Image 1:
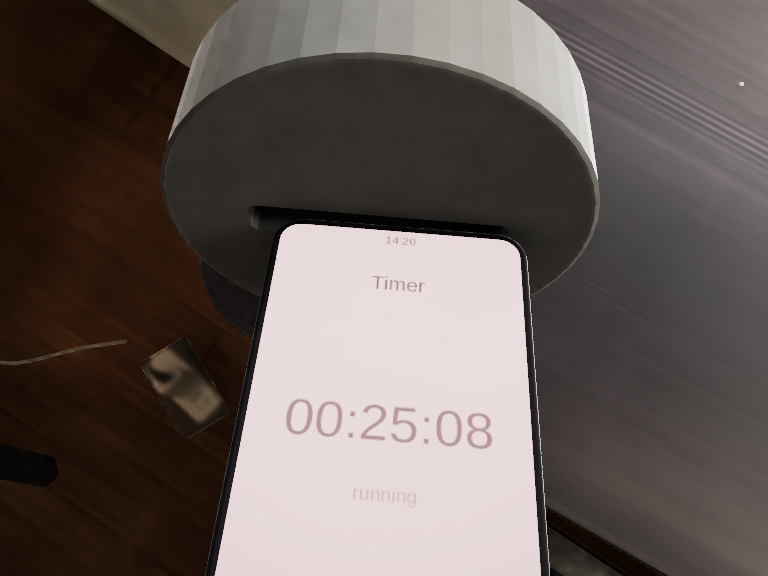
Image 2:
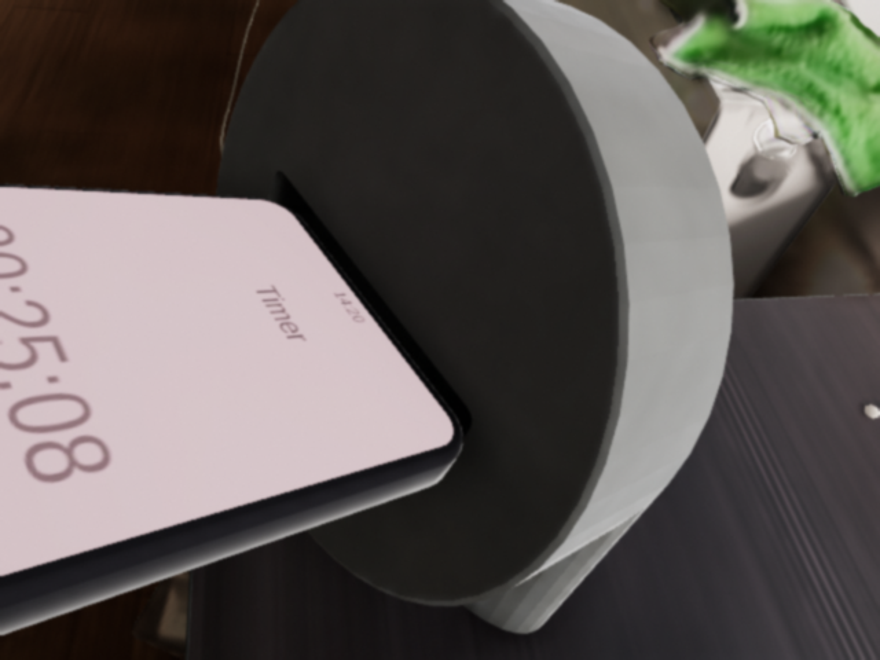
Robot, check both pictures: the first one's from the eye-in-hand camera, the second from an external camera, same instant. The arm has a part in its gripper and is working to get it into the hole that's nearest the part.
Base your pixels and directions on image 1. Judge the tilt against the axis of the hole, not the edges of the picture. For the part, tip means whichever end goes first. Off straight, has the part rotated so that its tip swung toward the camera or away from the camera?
Away from the camera
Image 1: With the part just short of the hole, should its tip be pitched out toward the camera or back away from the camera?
Out toward the camera
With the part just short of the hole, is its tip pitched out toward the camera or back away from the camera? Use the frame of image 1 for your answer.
Back away from the camera
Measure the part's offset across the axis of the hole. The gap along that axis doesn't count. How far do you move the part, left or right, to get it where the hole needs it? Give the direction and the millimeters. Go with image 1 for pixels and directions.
6.9 mm left
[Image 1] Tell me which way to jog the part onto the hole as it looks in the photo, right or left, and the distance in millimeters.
Left, 6.9 millimeters
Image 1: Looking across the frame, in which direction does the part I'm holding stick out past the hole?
To the right.
